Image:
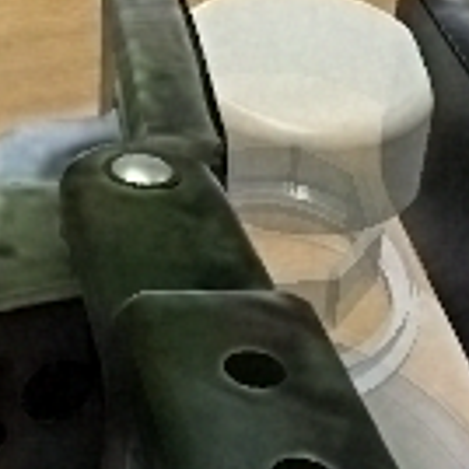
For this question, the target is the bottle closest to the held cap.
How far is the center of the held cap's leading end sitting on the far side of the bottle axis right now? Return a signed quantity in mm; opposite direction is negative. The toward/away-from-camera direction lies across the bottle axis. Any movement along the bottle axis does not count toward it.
0.3
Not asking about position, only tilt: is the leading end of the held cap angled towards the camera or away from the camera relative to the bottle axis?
towards
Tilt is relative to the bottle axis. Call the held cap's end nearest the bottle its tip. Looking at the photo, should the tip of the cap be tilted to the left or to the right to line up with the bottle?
To the right.
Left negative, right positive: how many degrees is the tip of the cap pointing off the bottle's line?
-2°
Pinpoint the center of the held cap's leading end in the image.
[289, 148]
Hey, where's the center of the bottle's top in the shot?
[279, 206]
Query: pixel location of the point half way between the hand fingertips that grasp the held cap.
[279, 62]
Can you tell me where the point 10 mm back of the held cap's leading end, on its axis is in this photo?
[301, 62]
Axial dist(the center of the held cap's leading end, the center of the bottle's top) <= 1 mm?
no
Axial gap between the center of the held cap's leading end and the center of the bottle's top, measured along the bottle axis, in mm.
8.0 mm
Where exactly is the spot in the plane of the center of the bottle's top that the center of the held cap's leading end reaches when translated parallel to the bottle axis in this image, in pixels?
[284, 204]
